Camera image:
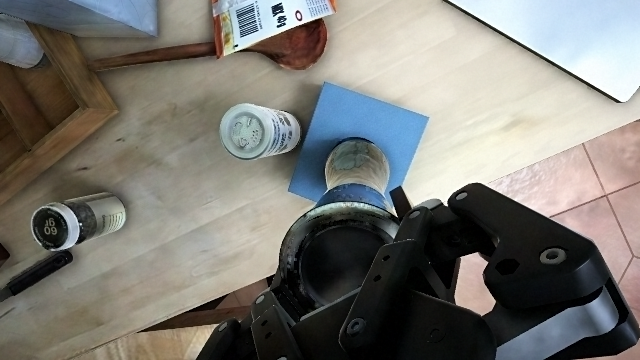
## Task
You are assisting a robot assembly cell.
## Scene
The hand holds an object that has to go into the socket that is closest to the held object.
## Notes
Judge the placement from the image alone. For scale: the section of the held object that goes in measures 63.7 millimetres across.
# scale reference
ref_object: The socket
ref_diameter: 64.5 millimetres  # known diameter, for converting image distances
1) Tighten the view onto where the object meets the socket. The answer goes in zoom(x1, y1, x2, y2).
zoom(240, 100, 430, 290)
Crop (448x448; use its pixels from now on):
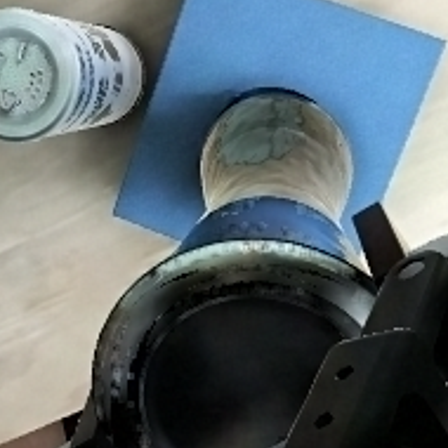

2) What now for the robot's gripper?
Swing the object's rear end 3.1° left and 7.2° up in the image, pivoting on its leading end. Move the object 0.0034 m left and 0.0015 m up in the image. Then guide it straight in.

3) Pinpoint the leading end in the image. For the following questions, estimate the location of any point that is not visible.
(276, 167)

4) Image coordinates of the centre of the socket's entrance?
(269, 161)

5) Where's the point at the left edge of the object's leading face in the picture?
(200, 166)

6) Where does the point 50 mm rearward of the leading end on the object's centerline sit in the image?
(275, 200)

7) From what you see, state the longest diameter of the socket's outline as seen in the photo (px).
150 px

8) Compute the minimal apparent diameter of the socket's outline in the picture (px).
145 px

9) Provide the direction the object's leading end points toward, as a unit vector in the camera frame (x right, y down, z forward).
[0.11, -0.26, 0.96]

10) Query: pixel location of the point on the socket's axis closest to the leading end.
(268, 163)

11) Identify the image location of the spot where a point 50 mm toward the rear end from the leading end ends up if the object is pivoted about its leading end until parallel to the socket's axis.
(267, 183)
